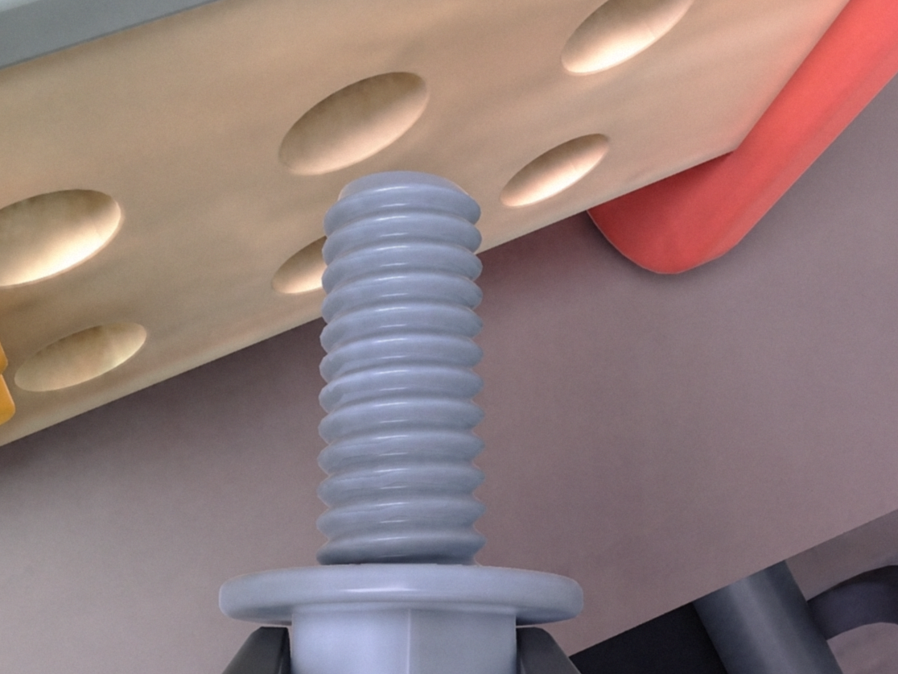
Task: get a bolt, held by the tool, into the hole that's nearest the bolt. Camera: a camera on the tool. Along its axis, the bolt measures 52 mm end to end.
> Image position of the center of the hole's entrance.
(354, 124)
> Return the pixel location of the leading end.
(406, 197)
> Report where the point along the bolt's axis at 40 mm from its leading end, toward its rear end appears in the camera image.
(406, 600)
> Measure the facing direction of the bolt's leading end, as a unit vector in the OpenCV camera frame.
[0.00, -0.96, 0.28]
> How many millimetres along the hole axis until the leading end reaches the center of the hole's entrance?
12 mm
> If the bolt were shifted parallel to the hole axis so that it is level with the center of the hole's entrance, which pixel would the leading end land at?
(356, 103)
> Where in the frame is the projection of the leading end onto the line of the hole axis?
(402, 216)
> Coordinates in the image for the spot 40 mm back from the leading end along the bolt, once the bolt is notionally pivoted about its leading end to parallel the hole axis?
(596, 556)
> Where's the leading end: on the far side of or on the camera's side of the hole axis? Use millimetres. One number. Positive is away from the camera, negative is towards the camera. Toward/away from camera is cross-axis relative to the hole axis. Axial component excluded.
-4
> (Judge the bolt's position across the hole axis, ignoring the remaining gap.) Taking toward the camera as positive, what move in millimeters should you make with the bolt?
-4 mm
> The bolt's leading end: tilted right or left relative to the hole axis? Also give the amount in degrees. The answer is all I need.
right, 26°
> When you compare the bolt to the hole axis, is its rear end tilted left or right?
left
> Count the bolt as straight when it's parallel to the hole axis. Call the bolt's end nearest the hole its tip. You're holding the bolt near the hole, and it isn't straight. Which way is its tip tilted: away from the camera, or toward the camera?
away
